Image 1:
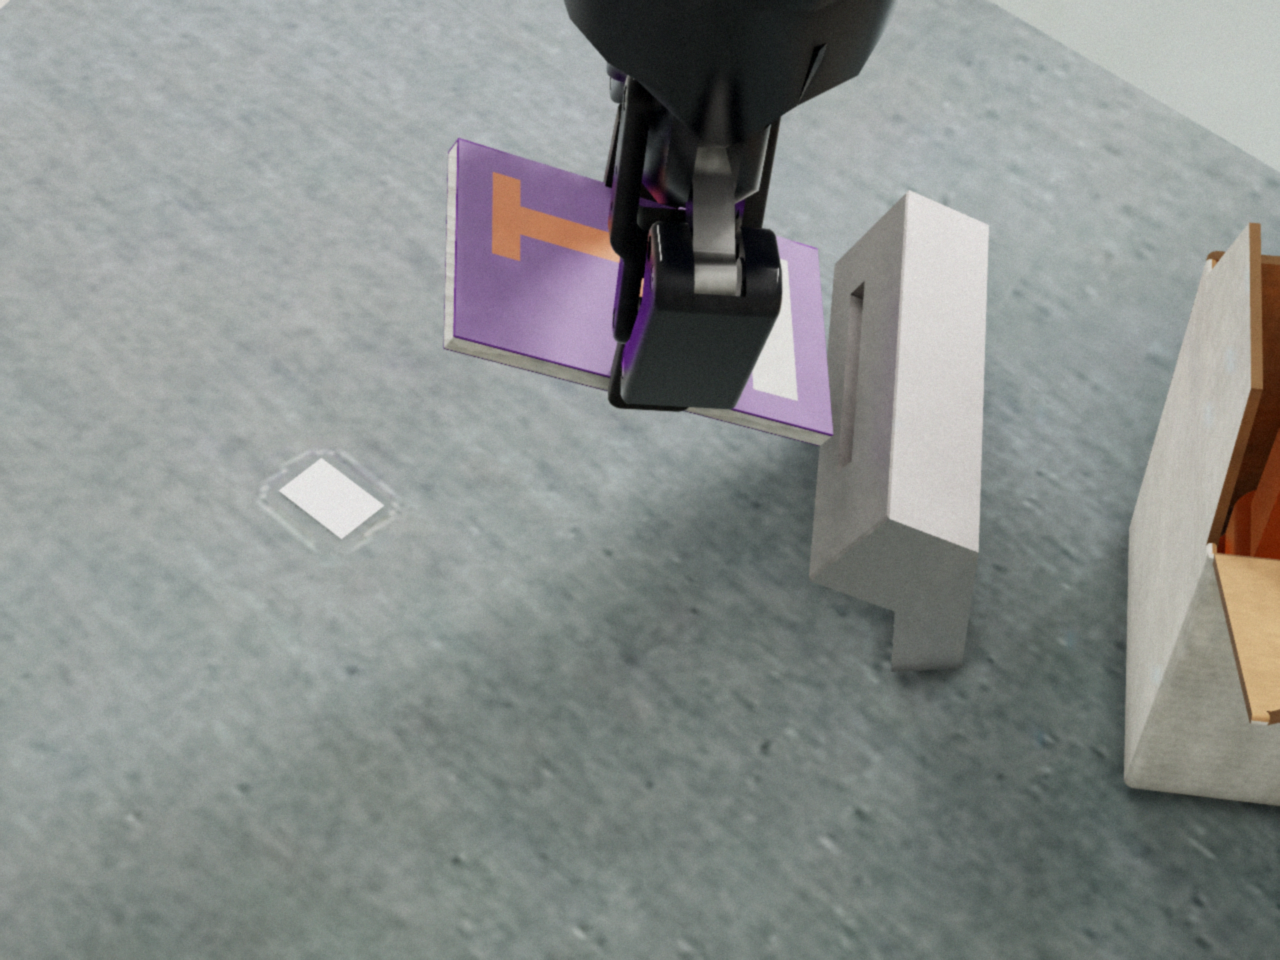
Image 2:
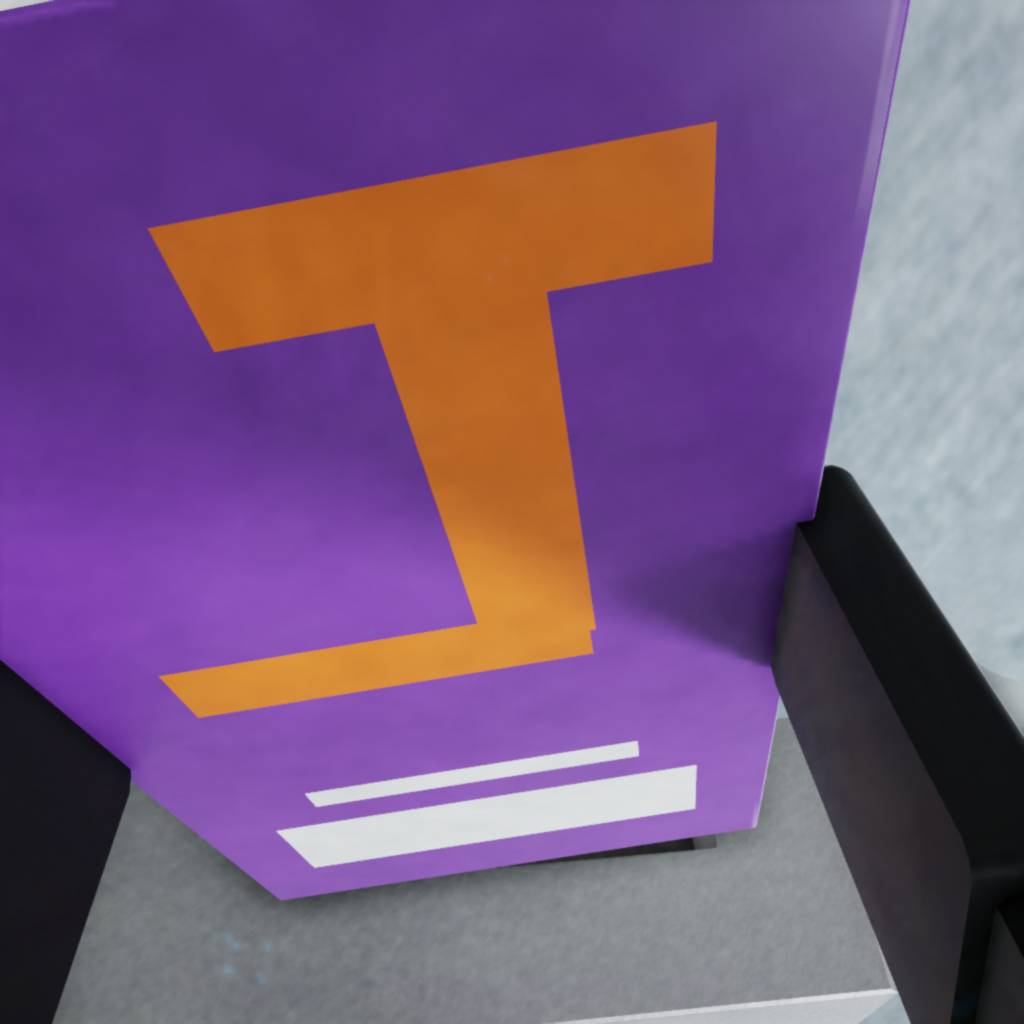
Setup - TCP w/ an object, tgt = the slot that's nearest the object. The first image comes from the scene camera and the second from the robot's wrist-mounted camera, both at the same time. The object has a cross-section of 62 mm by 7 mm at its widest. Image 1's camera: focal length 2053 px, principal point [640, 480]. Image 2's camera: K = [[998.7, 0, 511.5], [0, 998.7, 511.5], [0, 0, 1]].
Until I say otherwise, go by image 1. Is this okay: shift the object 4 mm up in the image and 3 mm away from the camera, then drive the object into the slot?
No. That move goes the wrong way. Swing the object's tail end 5 deg up in the image and 7 deg away from the camera, pivoting on its leading end. Move the object 4 mm down in the image and 3 mm away from the camera. Then push it straight in.
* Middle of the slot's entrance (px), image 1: [851, 374]
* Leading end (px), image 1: [819, 345]
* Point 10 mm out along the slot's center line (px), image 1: [820, 362]
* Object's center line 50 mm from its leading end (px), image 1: [662, 300]
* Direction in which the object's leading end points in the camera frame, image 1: [0.88, 0.21, 0.43]
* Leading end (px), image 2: [512, 837]
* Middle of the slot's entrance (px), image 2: [497, 840]
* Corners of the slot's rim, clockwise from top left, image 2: [277, 833], [706, 796], [717, 847], [274, 888]
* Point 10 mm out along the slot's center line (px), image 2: [496, 814]
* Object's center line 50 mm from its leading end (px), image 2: [435, 664]
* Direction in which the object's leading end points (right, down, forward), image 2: [0.14, 0.57, 0.81]
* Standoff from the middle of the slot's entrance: 13 mm
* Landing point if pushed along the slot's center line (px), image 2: [511, 872]
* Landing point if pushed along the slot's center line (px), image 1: [860, 361]
